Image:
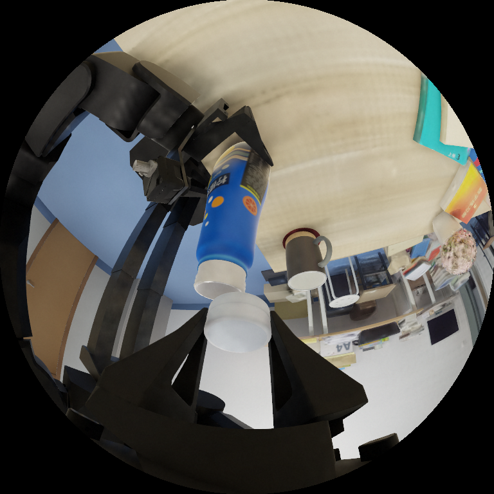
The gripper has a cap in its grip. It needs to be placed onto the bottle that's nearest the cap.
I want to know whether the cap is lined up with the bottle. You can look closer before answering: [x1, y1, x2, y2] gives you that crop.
[160, 210, 320, 370]
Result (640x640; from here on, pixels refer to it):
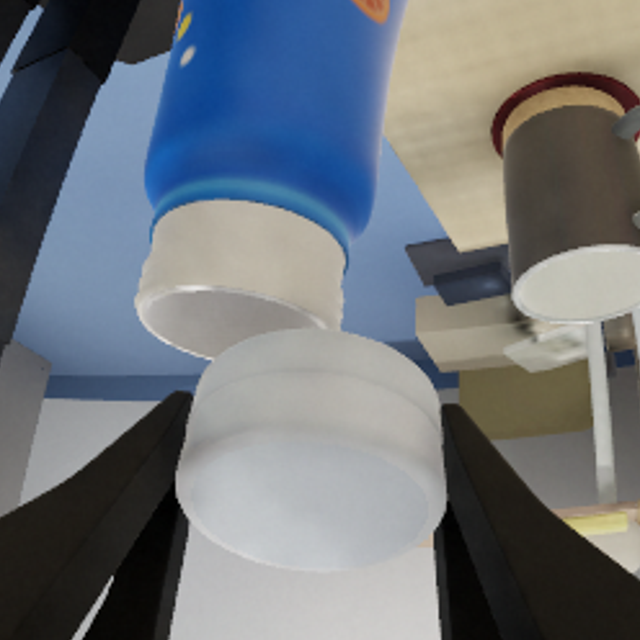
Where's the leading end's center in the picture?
(316, 415)
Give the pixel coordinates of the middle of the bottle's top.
(235, 331)
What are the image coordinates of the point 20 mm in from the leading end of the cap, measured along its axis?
(309, 513)
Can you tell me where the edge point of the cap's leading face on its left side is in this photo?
(195, 398)
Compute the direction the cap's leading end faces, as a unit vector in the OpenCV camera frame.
[0.02, -0.44, 0.90]
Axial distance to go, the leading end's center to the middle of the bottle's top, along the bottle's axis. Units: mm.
12 mm
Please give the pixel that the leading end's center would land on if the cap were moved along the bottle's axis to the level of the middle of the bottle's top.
(322, 353)
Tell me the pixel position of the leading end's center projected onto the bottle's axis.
(225, 396)
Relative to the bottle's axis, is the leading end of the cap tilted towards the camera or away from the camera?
away
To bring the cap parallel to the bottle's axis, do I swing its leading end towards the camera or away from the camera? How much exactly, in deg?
towards, 25 degrees
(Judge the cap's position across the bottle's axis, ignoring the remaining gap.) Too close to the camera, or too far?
Too far.
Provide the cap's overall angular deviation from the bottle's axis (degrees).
25 degrees
